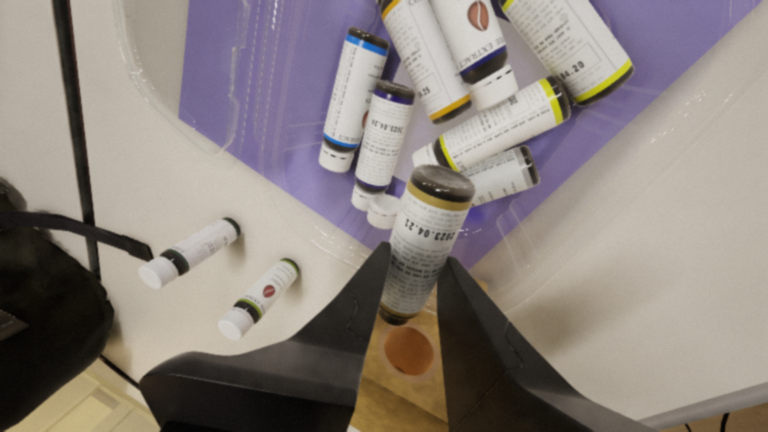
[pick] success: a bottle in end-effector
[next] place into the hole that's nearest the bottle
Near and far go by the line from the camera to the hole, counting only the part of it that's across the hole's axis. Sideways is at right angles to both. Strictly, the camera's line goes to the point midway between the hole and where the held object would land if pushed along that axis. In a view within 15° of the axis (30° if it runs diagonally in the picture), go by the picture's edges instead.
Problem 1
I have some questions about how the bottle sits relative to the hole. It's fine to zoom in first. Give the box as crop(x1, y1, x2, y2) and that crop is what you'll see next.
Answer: crop(220, 122, 530, 432)
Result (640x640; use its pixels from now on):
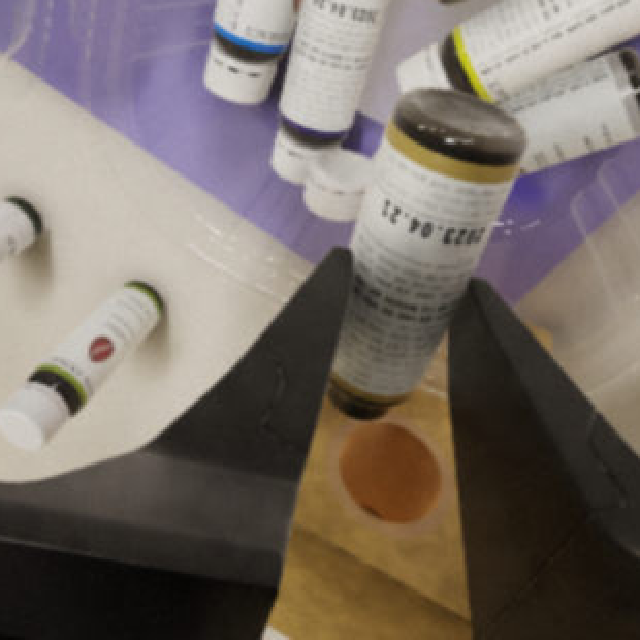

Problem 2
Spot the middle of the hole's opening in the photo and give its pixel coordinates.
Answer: (390, 468)

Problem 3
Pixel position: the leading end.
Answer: (359, 390)

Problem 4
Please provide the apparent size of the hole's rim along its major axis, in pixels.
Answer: 112 px

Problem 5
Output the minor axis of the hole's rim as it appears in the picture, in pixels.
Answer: 90 px

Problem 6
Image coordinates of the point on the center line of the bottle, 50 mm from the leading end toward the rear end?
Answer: (428, 209)

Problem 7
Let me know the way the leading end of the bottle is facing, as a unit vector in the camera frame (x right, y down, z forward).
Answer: [-0.23, 0.84, 0.50]

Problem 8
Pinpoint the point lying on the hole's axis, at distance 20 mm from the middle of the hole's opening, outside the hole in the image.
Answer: (413, 419)

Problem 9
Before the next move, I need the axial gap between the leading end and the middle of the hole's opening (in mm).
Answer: 25.4 mm

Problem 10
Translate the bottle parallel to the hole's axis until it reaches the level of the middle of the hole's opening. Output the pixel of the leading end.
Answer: (335, 456)

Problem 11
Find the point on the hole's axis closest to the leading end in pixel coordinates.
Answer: (419, 404)

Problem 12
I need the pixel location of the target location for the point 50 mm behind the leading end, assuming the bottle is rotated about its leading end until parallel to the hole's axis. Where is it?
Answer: (425, 210)

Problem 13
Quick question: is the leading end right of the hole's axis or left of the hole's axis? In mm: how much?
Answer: left, 13.5 mm

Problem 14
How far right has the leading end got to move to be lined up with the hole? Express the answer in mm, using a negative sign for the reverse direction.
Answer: 13.5
